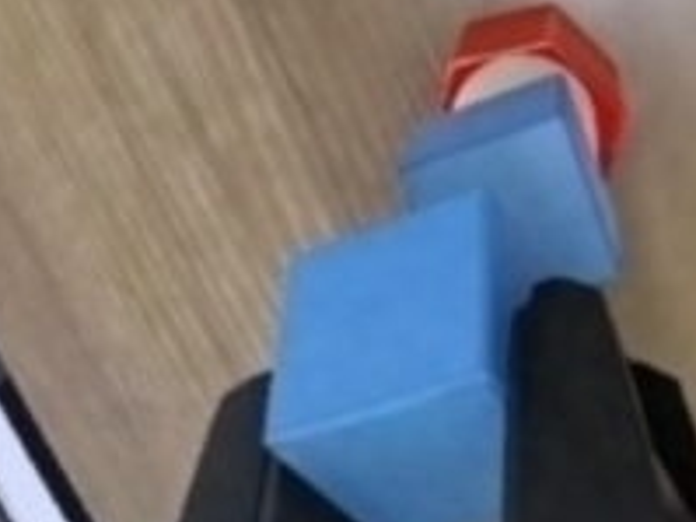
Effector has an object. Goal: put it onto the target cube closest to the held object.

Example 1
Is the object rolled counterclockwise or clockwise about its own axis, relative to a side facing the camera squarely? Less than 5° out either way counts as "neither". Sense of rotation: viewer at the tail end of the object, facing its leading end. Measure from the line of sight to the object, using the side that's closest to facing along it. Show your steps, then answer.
Across its leading end, its midline runs from (345, 321) to (545, 251)
Square to the camera, that would run from (328, 286) to (556, 288)
So it's rolled about 30° counterclockwise
Final answer: counterclockwise
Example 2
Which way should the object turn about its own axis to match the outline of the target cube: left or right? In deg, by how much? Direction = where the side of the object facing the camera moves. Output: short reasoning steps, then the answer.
Across its leading end, its midline runs from (345, 321) to (545, 251)
Matched to the target cube, that would run from (339, 314) to (550, 259)
So it's rolled about 7° left
Final answer: 7° right
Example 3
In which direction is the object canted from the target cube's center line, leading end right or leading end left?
left
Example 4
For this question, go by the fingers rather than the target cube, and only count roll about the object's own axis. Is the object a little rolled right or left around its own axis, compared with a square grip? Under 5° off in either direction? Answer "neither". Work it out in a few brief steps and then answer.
Across its leading end, its midline runs from (345, 321) to (545, 251)
Square in the fingers, that would run from (348, 324) to (543, 248)
So it's rolled about 3° right
Final answer: neither
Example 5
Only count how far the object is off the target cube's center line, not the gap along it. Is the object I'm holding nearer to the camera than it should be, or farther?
It's nearer than it should be.
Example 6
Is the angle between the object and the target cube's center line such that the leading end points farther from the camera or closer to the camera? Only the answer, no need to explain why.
closer
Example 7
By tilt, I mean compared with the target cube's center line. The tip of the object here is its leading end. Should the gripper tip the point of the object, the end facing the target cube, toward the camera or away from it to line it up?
Away from it
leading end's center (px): (442, 288)
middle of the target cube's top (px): (509, 225)
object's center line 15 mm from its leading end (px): (440, 382)
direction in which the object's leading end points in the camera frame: [0.08, -0.65, 0.76]
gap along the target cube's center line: 33.4 mm
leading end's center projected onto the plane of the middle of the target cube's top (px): (462, 201)
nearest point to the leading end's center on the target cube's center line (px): (498, 316)
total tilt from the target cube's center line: 27°
